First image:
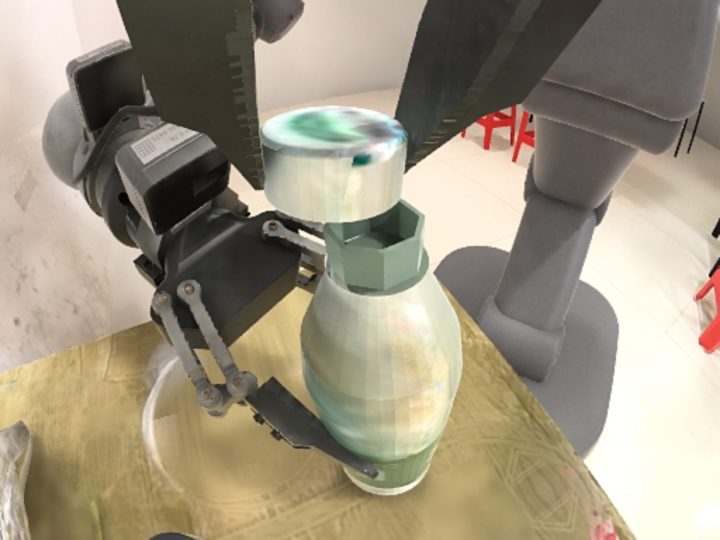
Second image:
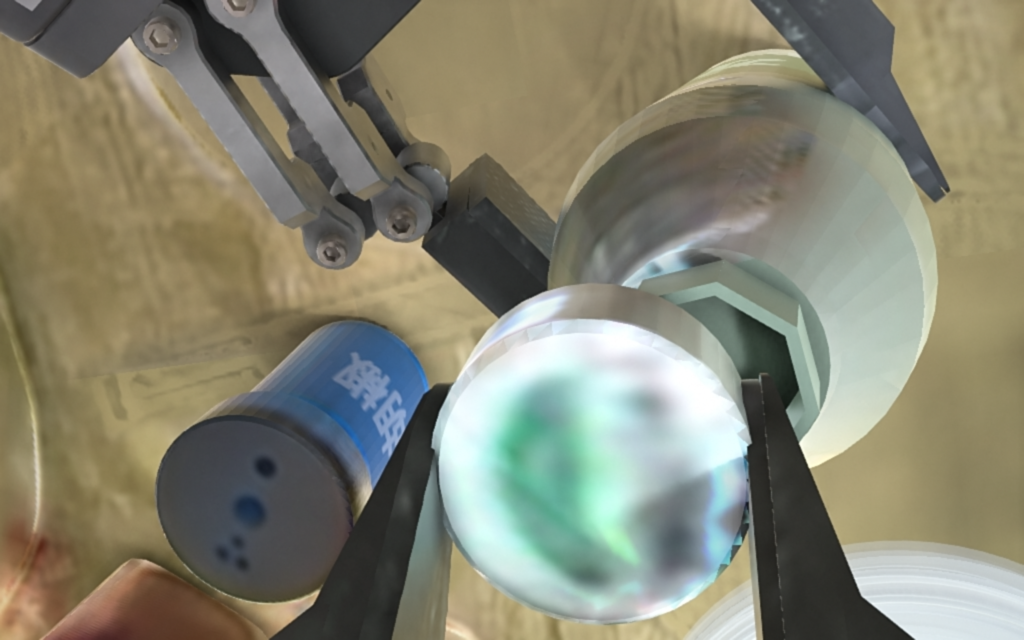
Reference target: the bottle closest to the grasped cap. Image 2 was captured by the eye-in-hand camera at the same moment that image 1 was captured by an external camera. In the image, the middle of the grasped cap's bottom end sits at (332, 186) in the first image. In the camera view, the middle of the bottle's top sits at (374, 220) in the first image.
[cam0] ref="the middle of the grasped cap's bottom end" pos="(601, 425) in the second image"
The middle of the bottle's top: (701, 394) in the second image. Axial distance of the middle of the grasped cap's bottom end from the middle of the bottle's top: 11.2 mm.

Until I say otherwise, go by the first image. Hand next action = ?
Swing the grasped cap's rear end 6° left, pivoting on its leading end. Shift the grasped cap 9 mm right and 2 mm to the far side. Then guide it straight on.
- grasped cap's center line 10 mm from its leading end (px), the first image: (332, 144)
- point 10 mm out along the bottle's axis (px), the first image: (373, 184)
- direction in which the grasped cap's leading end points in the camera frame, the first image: [-0.04, 0.74, 0.67]
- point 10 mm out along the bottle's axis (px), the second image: (692, 425)
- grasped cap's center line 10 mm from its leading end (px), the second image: (594, 463)
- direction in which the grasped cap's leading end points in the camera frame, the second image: [0.13, -0.29, 0.95]
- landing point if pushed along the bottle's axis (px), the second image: (617, 390)
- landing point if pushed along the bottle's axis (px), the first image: (337, 227)

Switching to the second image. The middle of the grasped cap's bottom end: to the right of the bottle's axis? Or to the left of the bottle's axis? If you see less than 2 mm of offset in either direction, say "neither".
left

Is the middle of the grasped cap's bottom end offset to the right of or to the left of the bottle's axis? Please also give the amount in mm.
9 mm left
